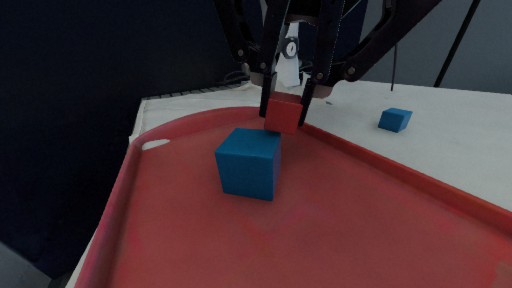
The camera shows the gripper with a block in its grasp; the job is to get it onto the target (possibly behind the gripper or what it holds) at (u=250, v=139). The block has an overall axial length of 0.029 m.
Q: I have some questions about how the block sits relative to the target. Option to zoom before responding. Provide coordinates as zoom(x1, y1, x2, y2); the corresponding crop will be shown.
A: zoom(170, 20, 380, 230)
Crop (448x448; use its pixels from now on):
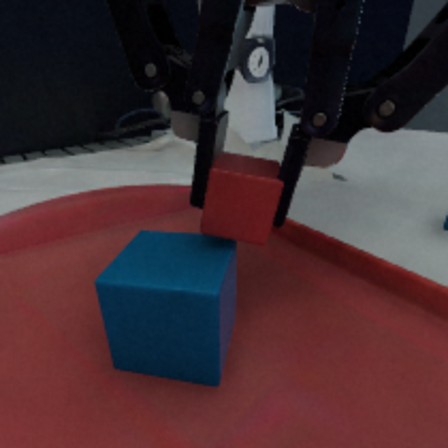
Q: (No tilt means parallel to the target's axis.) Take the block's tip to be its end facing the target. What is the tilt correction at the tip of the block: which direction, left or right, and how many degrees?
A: Right, 10.8°
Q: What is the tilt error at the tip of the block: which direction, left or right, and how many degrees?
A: Left, 10.8°
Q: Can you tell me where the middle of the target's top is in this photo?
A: (171, 255)
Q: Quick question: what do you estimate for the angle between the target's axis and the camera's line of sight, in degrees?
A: 62.3 degrees
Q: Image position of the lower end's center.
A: (233, 226)
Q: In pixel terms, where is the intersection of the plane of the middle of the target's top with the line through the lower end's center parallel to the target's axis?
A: (233, 235)
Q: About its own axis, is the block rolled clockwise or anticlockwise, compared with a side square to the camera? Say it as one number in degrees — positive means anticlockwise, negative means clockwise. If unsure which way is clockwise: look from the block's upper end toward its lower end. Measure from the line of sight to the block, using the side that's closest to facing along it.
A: +3.0
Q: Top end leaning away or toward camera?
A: toward
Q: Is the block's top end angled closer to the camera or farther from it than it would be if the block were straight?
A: It's angled closer to the camera.
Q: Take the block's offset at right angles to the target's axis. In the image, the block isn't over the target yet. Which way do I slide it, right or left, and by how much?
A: Left, 28 mm
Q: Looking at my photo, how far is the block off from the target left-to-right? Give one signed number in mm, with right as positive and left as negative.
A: +28 mm
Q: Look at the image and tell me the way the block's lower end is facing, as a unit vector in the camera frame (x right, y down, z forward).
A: [-0.12, 0.83, 0.55]
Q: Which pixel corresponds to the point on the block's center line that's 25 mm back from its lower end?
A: (245, 173)
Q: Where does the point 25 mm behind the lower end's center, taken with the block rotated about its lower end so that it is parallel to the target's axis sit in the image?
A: (234, 172)
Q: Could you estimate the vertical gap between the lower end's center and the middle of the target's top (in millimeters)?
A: 5 mm
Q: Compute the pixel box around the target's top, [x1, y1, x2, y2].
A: [92, 228, 237, 293]
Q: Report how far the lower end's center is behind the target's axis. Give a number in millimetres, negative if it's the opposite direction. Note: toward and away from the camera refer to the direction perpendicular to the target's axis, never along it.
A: +17
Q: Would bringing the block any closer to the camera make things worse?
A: No
